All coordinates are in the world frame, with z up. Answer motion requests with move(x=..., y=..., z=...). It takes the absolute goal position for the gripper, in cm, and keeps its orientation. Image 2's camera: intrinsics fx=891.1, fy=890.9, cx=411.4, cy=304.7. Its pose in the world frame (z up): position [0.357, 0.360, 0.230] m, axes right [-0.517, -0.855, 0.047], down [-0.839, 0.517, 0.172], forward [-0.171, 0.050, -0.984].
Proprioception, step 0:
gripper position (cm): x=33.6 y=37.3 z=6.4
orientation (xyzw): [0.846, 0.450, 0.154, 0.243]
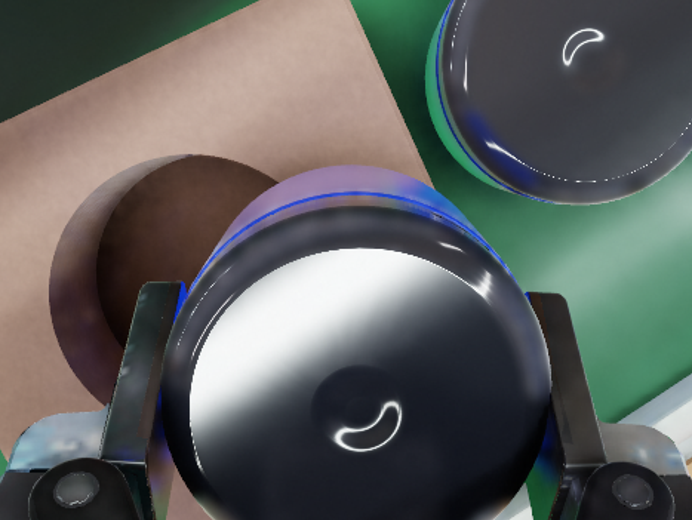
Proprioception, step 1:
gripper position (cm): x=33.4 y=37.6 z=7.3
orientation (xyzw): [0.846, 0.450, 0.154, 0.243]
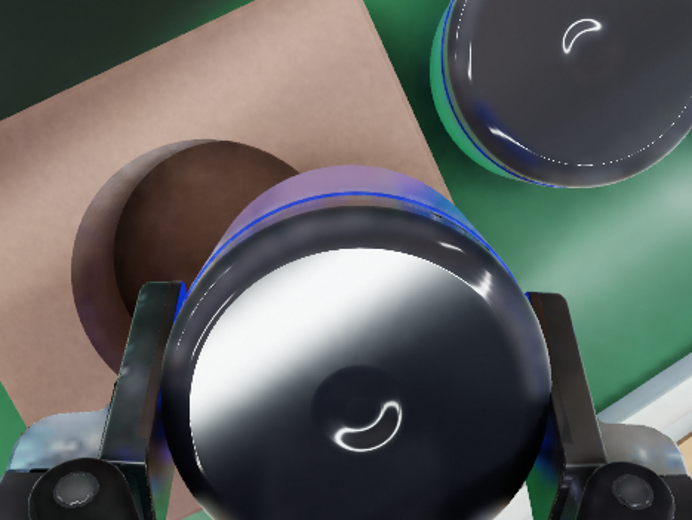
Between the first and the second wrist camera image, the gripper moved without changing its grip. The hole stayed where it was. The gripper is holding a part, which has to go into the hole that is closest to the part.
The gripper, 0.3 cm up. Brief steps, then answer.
Now at x=33.4 y=37.6 z=7.3
Move by x=0.0 y=0.0 z=0.3
x: 33.4 + 0.0 = 33.4
y: 37.6 + 0.0 = 37.6
z: 7.3 + 0.3 = 7.6
Answer: move(x=33.4, y=37.6, z=7.6)

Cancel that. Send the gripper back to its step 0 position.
move(x=33.6, y=37.3, z=6.4)
